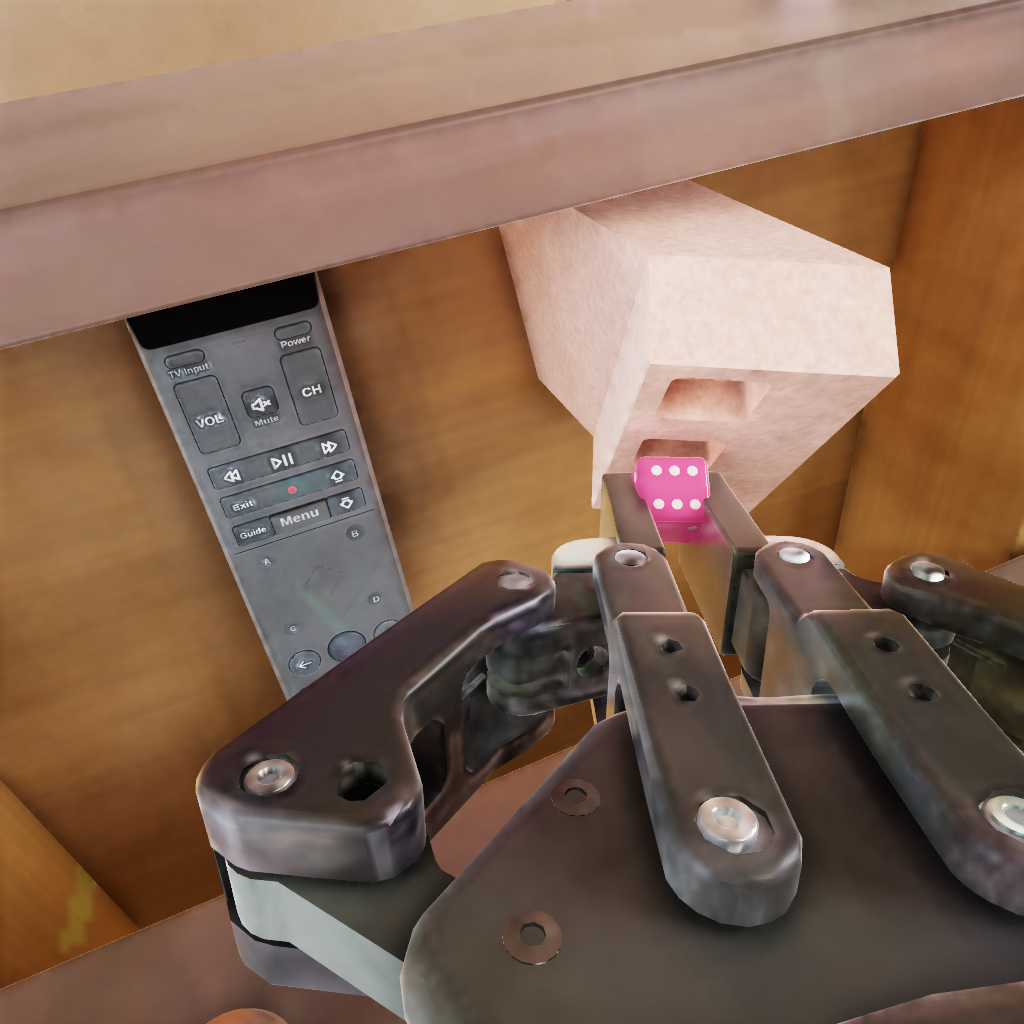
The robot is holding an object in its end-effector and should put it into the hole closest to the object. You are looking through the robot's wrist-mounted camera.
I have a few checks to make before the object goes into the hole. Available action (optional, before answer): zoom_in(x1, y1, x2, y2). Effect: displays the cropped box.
zoom_in(540, 360, 780, 600)
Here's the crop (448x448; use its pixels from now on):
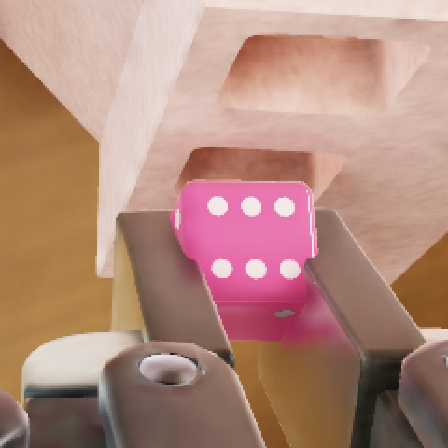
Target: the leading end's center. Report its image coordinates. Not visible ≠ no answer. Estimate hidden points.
[234, 202]
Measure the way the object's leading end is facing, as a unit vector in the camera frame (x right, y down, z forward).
[0.00, -0.94, 0.35]
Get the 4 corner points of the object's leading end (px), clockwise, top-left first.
[182, 174], [314, 176], [281, 228], [159, 226]
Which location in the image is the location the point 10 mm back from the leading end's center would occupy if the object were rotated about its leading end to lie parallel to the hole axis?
[234, 290]
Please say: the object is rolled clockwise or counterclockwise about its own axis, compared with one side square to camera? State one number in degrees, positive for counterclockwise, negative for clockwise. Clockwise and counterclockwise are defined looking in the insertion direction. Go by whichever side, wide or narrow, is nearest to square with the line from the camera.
-14
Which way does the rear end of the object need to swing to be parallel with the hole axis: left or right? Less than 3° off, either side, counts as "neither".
left
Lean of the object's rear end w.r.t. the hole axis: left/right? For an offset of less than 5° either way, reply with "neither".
neither
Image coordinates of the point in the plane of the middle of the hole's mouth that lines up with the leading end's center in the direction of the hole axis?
[234, 153]
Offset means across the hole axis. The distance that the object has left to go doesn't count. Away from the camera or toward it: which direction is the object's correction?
Away from the camera.
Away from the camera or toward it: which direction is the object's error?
Toward the camera.
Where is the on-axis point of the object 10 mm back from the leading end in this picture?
[240, 287]
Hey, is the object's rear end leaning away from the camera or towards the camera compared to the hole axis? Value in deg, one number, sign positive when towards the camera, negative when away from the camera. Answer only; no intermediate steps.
4
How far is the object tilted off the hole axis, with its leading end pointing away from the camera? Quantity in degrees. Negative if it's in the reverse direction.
4
